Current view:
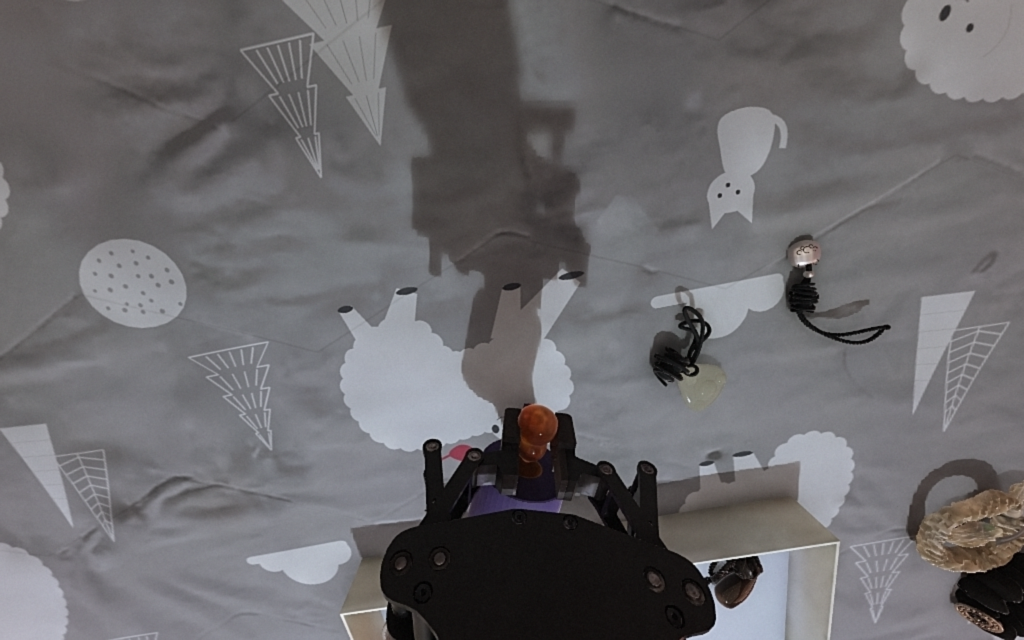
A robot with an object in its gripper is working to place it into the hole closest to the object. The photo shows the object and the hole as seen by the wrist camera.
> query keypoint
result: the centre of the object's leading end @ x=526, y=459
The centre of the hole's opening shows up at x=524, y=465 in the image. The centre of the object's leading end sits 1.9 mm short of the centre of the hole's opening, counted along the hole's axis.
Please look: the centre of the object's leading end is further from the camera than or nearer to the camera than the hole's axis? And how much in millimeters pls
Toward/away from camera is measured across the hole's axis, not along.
further, 3 mm
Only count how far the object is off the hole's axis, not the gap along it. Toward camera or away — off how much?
3 mm away from the camera.
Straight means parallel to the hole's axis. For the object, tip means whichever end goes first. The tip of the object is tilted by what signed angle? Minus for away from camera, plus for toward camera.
-20°
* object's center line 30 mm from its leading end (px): x=538, y=420
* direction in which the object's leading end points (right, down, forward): [-0.14, 0.82, 0.55]
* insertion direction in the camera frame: [-0.21, 0.95, 0.24]
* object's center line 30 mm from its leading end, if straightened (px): x=541, y=405
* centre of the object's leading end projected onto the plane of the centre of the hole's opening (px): x=526, y=462
